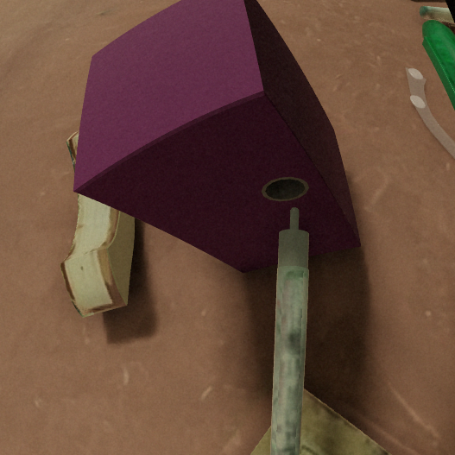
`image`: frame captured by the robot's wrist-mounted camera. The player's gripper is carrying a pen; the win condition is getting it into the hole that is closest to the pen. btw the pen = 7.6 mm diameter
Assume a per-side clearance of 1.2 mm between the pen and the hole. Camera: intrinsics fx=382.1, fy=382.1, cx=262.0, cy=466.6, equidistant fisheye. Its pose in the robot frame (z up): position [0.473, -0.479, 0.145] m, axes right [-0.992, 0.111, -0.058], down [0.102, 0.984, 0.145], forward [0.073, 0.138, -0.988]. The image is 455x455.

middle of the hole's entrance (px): (285, 189)
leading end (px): (294, 207)
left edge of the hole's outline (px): (265, 192)
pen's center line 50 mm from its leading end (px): (287, 404)
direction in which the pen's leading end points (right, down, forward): [0.04, -0.95, -0.30]
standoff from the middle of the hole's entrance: 6.0 mm
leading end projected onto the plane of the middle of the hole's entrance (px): (291, 188)
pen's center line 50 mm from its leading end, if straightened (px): (321, 405)

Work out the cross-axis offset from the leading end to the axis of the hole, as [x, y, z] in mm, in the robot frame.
[1.6, 0.0, -0.3]

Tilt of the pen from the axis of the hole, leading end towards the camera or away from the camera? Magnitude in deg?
towards, 8°

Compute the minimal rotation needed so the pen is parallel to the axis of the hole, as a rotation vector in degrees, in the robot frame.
[9, 0, 9]

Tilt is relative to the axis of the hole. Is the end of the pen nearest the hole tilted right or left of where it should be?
right

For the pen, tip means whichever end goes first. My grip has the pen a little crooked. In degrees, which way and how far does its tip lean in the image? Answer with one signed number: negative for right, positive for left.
-10°
